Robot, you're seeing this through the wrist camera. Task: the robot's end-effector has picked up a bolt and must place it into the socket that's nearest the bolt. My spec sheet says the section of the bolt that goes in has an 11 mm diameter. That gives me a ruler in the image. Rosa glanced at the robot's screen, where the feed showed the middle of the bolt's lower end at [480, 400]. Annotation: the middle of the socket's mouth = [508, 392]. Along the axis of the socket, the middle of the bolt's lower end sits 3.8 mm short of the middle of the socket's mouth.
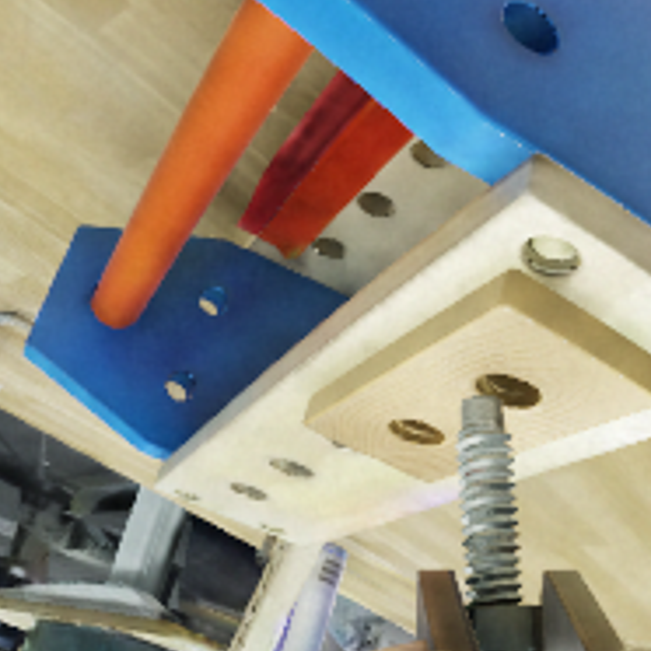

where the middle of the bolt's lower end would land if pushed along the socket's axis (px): [484, 384]

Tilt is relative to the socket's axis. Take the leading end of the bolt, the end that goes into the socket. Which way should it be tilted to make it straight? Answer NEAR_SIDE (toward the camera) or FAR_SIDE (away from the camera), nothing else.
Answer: FAR_SIDE
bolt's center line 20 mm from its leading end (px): [488, 498]

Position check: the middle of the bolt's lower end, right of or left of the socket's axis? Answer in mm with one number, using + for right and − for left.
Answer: -5.0

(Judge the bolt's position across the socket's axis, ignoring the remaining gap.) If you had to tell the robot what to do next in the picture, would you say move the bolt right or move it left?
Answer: I'd say move it right.
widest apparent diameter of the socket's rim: 67 px
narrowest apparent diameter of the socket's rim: 30 px

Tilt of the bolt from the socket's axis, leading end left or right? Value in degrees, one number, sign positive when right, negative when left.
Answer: -18
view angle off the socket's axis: 63°

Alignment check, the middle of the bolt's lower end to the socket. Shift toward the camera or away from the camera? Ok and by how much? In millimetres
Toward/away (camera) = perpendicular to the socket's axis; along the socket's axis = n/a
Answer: 0.9 mm away
